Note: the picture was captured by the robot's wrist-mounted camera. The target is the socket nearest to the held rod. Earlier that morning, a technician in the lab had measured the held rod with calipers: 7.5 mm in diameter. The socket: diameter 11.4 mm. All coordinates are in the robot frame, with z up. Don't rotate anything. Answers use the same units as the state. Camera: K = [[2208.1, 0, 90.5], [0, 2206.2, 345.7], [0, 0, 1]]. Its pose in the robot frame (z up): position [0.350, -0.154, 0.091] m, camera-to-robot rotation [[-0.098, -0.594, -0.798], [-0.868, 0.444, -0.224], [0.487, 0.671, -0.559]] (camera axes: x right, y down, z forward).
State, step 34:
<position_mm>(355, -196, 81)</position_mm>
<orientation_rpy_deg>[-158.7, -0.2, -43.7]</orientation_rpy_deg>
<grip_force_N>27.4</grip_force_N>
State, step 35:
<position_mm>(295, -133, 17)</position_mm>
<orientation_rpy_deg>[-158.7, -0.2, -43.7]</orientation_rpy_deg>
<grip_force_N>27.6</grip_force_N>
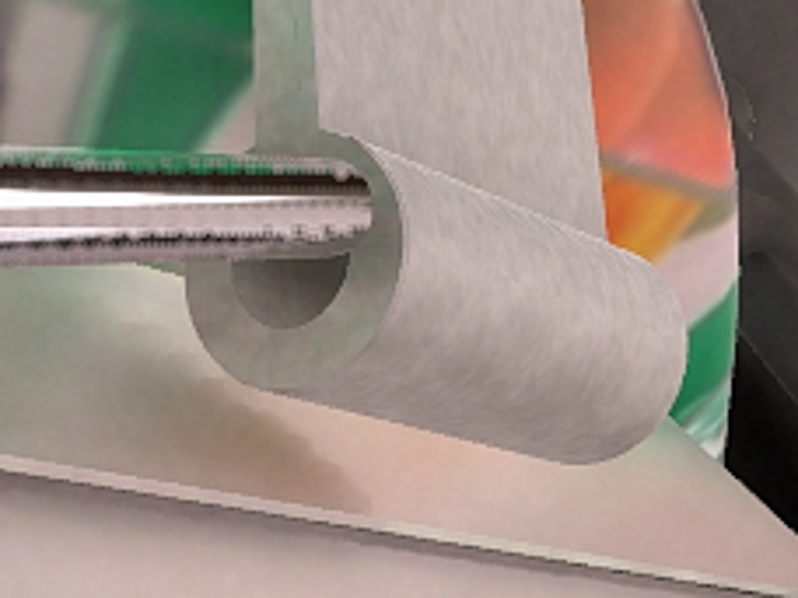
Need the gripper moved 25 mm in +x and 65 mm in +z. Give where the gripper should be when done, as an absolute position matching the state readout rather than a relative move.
(320, -133, 82)
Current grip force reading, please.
27.6 N
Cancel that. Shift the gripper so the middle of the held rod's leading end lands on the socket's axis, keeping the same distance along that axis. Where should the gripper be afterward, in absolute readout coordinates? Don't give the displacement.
(291, -128, 15)
